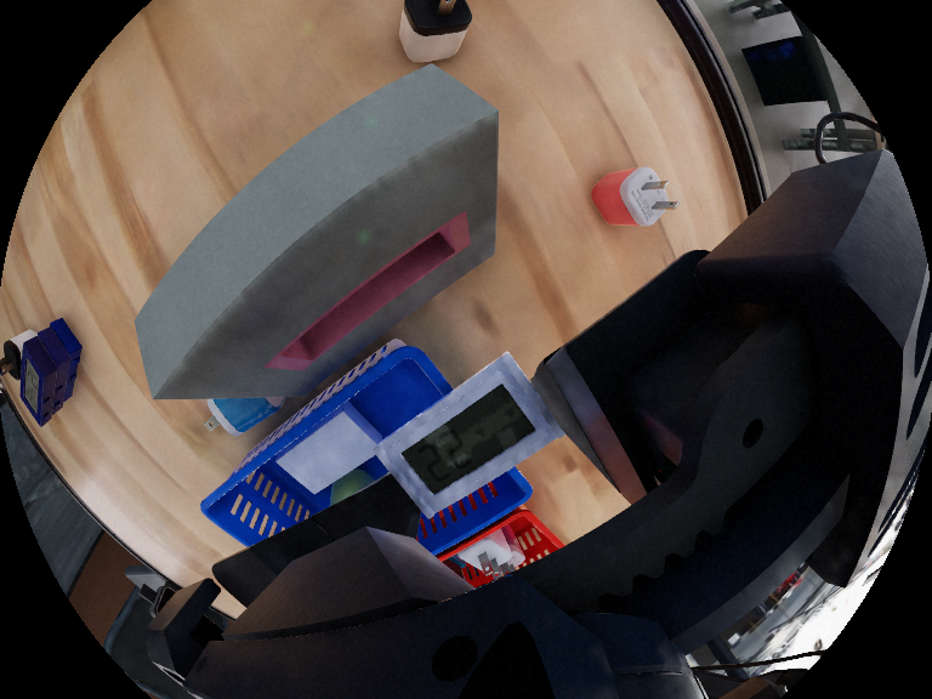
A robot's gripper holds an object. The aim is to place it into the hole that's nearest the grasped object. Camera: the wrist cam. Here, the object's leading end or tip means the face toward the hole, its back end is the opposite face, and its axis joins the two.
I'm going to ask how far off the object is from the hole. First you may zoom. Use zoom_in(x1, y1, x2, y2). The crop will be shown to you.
zoom_in(90, 110, 560, 580)
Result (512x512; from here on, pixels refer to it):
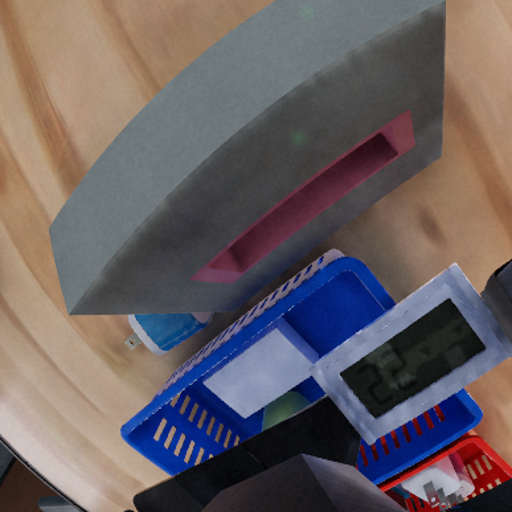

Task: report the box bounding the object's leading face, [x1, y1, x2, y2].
[306, 261, 456, 370]

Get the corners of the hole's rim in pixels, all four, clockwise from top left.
(206, 267), (391, 124), (398, 154), (242, 272)

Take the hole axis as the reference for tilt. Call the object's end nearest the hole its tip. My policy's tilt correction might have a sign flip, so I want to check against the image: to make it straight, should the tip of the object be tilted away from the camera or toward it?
The tip should be tilted away from the camera.

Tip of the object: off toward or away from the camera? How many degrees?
Toward, 5°

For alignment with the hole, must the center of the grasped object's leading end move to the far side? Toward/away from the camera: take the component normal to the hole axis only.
no

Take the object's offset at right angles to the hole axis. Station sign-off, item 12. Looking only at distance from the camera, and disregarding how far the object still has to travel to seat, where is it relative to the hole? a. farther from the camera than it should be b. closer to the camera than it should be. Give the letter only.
a

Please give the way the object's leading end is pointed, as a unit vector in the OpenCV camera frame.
[-0.59, -0.81, 0.03]

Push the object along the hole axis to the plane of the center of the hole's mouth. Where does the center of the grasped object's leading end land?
(318, 224)

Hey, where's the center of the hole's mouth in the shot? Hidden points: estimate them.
(305, 205)

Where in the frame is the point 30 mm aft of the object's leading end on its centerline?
(435, 388)

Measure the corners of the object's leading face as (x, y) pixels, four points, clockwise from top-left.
(306, 370), (322, 356), (455, 261), (456, 263)

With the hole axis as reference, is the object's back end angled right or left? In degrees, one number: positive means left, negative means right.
-1

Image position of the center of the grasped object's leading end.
(380, 316)

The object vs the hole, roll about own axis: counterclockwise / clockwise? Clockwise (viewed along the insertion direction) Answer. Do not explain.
counterclockwise

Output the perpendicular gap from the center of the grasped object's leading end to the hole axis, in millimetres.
19.2 mm
